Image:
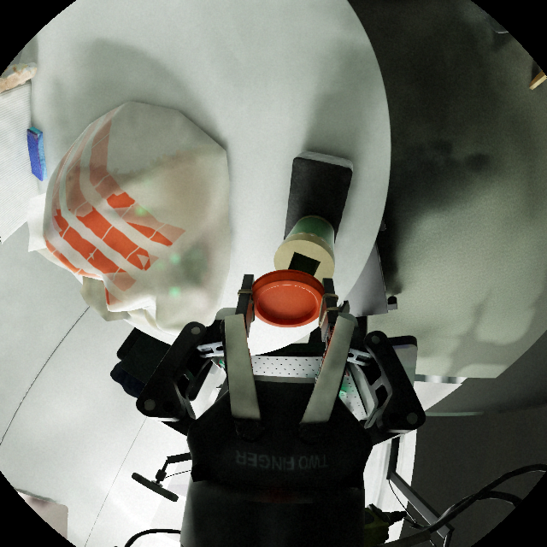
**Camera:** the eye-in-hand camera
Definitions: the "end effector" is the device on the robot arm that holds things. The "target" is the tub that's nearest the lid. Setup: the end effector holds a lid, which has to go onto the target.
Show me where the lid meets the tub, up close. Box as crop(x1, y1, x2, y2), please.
crop(230, 210, 390, 370)
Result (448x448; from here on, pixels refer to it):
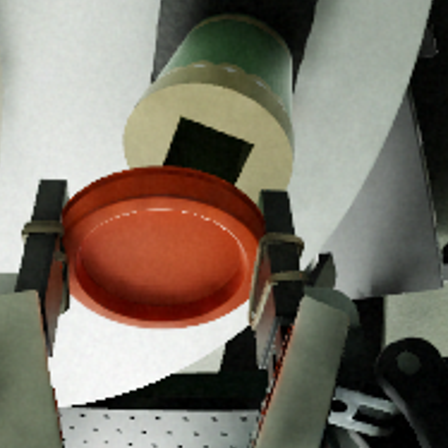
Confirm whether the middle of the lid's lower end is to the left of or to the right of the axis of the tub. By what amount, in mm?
4 mm left
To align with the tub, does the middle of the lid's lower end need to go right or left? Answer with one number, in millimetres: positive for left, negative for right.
-4
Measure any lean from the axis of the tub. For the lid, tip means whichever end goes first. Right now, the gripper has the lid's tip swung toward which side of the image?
Left
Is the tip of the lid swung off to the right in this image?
No.
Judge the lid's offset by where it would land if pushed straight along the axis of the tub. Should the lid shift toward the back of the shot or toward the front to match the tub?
Toward the front
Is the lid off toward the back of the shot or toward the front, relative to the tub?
Toward the back
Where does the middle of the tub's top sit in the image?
(206,158)
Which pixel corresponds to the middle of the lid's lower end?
(161,247)
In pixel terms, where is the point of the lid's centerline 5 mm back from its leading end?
(160,262)
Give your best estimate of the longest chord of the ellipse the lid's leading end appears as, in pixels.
216
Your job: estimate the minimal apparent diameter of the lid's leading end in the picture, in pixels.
146
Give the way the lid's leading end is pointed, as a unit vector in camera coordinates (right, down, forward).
[0.06, -0.67, 0.74]
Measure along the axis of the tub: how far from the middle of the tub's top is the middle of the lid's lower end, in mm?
30 mm
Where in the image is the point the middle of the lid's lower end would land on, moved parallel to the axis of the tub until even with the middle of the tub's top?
(187,169)
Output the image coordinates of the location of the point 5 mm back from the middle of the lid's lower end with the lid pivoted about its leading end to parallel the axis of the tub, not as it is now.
(155,262)
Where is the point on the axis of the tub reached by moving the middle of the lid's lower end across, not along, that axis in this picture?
(181,236)
